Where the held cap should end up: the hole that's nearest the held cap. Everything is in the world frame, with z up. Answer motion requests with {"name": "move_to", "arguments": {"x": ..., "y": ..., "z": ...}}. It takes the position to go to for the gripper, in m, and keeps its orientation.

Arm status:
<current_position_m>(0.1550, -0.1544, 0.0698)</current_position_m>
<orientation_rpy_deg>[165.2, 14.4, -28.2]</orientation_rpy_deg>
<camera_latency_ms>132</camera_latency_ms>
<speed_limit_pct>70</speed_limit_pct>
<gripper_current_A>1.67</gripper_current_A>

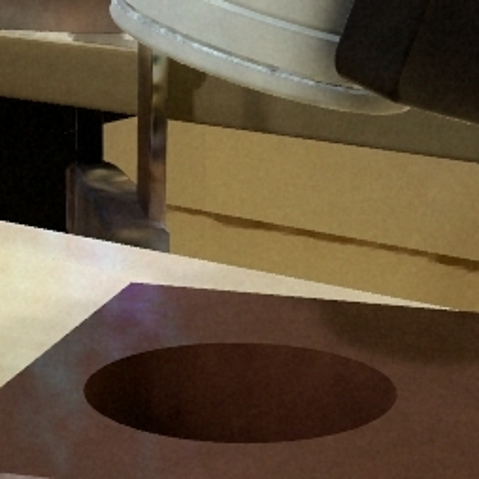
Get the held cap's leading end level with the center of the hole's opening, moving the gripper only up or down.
{"name": "move_to", "arguments": {"x": 0.1550, "y": -0.1544, "z": 0.0368}}
